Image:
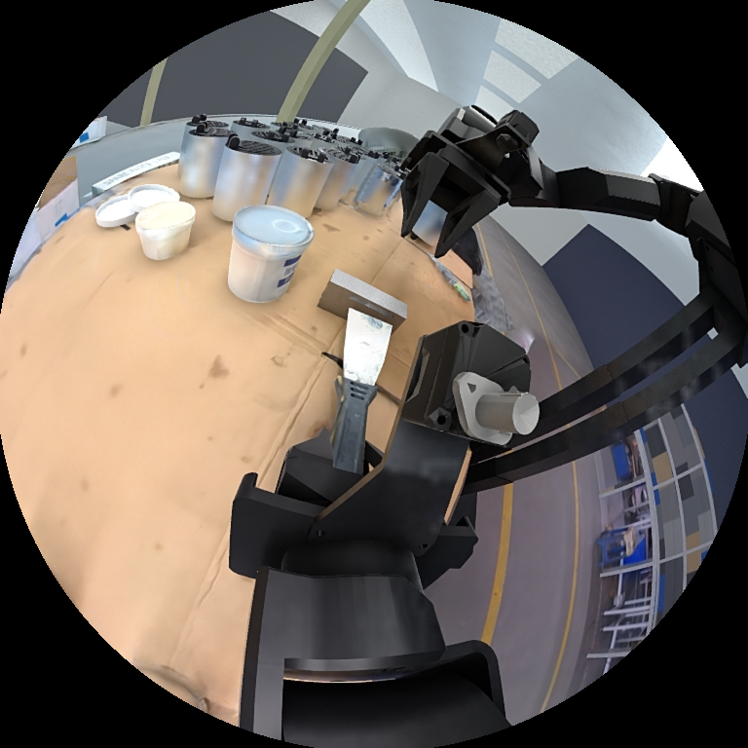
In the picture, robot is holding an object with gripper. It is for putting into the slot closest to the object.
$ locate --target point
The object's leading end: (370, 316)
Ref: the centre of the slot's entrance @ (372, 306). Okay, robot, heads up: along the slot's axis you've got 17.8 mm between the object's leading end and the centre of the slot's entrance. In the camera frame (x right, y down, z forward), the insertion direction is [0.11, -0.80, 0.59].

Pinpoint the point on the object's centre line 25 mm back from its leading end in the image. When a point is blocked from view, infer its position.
(368, 331)
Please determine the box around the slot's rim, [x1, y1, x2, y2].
[349, 294, 394, 318]
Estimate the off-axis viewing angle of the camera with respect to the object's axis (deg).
36 degrees
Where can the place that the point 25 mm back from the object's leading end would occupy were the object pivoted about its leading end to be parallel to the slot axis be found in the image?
(368, 332)
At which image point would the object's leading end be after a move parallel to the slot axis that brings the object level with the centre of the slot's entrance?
(372, 306)
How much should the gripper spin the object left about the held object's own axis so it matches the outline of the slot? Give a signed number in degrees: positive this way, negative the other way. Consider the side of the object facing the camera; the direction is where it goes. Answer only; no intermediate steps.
-6
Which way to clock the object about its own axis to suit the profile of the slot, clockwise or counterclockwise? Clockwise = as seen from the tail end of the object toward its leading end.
Clockwise
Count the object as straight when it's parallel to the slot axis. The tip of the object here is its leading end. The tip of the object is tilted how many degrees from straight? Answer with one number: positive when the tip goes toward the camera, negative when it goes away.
-5°
